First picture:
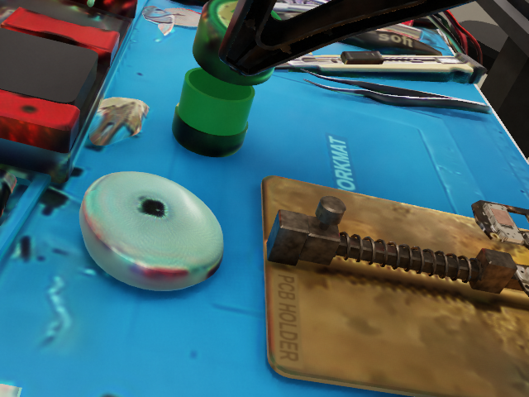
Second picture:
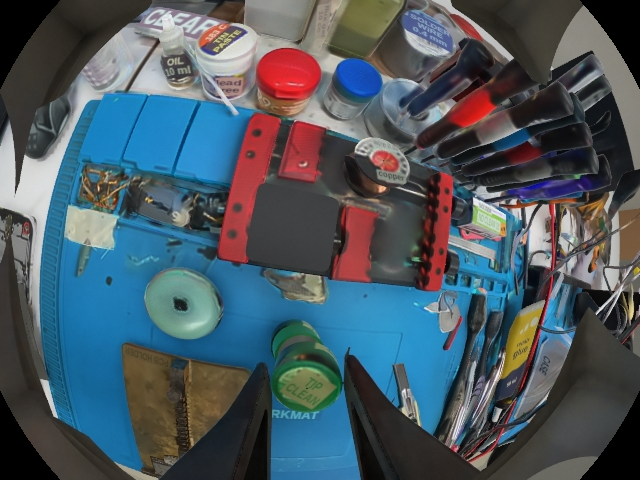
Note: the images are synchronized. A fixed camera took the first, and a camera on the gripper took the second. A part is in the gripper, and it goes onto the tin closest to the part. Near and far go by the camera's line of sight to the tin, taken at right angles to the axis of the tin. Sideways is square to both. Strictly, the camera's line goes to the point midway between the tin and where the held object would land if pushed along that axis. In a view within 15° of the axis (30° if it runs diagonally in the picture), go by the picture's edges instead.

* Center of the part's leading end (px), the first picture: (233, 58)
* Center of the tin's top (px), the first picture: (220, 83)
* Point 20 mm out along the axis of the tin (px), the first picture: (233, 32)
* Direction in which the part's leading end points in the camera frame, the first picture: [-0.30, 0.64, 0.71]
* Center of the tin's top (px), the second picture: (300, 356)
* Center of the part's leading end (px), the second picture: (306, 369)
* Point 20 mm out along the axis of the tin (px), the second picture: (309, 374)
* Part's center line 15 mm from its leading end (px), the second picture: (307, 385)
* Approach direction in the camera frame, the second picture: [-0.26, 0.04, 0.96]
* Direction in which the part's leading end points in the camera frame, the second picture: [-0.06, 0.04, 1.00]
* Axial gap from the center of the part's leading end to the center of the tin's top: 10 mm
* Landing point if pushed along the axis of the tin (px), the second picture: (302, 360)
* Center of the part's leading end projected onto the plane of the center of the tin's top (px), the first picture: (226, 84)

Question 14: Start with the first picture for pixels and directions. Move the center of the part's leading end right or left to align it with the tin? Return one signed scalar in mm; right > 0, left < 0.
-2

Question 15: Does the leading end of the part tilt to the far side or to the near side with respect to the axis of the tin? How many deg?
Far side, 11.2°

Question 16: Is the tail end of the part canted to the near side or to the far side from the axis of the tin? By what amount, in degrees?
Near side, 11.2°

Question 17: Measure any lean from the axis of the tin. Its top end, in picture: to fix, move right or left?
left

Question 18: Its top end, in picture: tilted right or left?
right

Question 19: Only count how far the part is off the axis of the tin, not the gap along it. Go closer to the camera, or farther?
Closer.
